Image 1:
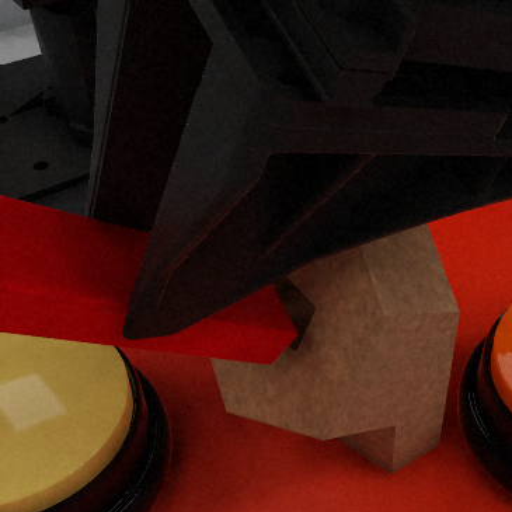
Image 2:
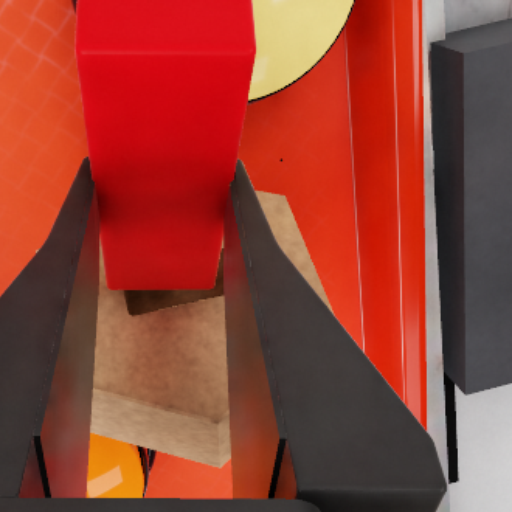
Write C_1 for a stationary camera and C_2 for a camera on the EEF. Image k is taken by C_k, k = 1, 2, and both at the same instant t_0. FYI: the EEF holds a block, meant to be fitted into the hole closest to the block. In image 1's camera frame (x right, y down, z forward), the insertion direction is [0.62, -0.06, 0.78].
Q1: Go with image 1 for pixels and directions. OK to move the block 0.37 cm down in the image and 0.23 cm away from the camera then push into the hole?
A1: Not yet. That move goes the wrong way. Tilt the block's rear end 10° down in the image and 3° away from the camera, pivoting on its leading end. Roll it 12° counterclockwise, as seen from its rear end. Move the block 0.37 cm up in the image and 0.23 cm away from the camera. Then guide it straight in.
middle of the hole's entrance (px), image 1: (275, 298)
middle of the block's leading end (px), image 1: (266, 312)
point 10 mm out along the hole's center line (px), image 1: (247, 299)
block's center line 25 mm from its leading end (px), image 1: (192, 298)
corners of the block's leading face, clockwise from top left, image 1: (260, 259), (301, 334), (271, 367), (233, 291)
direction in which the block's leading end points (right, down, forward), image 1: [0.57, 0.12, 0.81]
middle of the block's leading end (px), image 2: (160, 267)
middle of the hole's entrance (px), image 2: (177, 281)
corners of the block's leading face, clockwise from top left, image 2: (107, 245), (212, 244), (214, 291), (106, 291)
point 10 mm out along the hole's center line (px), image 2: (175, 259)
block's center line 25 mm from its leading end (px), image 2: (161, 221)
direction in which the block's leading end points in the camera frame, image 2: [-0.02, 0.43, 0.90]
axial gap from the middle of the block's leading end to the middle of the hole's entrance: 0.56 cm
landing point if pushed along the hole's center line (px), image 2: (162, 279)
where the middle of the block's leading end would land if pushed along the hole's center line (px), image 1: (281, 311)
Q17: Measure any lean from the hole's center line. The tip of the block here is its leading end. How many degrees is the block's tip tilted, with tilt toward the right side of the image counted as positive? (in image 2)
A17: -4°
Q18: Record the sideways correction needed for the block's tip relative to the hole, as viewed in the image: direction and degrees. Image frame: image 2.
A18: Right, 4°
